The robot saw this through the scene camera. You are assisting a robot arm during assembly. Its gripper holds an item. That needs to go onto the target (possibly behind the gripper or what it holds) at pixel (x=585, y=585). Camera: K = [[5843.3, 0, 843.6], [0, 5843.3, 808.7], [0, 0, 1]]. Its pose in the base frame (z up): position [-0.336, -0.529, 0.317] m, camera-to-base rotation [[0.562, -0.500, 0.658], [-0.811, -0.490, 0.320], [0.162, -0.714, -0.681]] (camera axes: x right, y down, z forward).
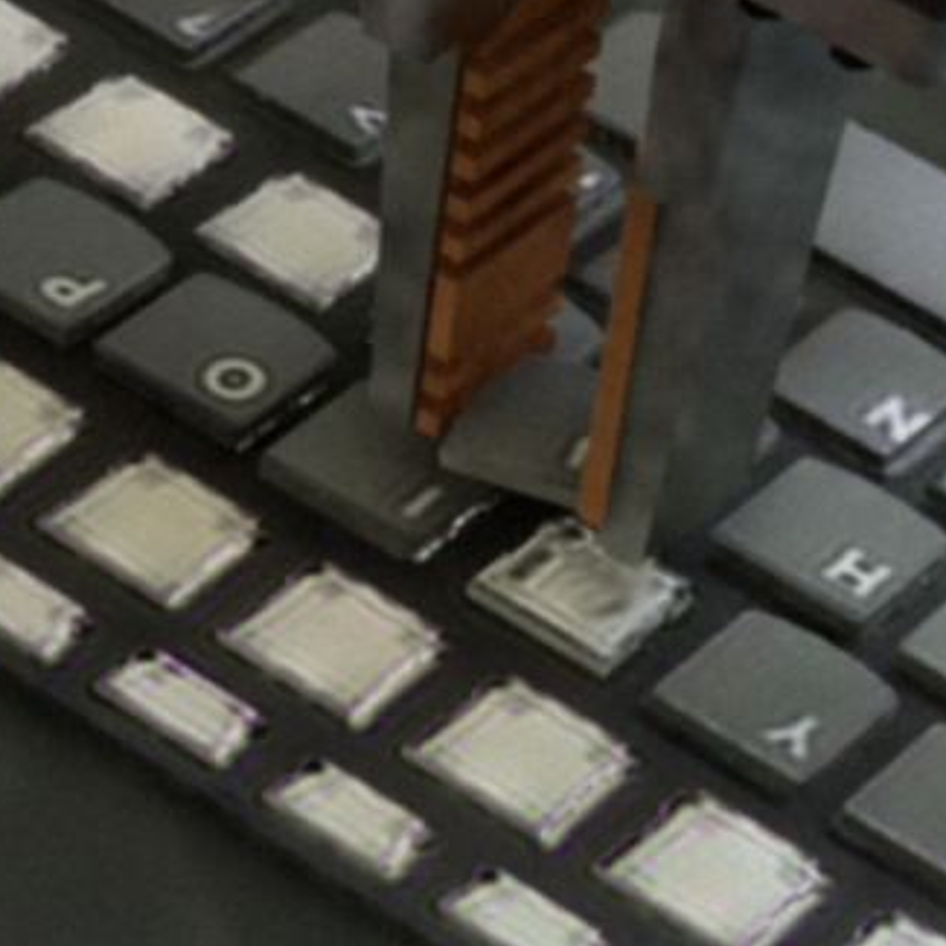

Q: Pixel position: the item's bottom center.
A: (557, 438)
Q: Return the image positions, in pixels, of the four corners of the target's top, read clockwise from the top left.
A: (467, 583), (566, 506), (701, 586), (604, 666)
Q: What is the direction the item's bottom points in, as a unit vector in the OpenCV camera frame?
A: [-0.15, 0.72, 0.68]
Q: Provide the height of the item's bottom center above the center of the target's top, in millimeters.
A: 7.8 mm
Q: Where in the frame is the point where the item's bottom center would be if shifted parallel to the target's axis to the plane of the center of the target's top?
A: (545, 510)
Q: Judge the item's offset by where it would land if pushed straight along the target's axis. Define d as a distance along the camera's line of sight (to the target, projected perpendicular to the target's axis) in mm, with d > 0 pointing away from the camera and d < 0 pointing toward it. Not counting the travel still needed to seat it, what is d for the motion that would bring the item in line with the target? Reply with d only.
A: -8.2
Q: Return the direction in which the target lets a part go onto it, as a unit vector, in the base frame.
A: [0.00, 0.00, -1.00]
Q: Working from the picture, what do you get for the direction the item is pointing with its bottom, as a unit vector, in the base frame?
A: [0.00, -0.01, -1.00]
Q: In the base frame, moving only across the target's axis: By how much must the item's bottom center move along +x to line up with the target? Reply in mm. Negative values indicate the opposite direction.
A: -5.0
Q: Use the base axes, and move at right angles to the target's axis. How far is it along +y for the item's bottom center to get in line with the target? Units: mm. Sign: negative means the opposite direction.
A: -7.8
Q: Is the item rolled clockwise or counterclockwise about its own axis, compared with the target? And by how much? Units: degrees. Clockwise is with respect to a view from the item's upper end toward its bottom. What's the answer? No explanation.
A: Counterclockwise, 17.8 degrees
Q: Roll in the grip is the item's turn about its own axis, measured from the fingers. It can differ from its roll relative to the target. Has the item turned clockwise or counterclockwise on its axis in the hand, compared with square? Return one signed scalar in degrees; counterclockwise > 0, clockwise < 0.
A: 17.8
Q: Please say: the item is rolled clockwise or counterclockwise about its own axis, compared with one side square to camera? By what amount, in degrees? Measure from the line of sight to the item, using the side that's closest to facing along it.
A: Clockwise, 13.2 degrees
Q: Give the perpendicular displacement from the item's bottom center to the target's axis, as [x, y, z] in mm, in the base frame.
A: [-5.0, -7.8, 0.0]
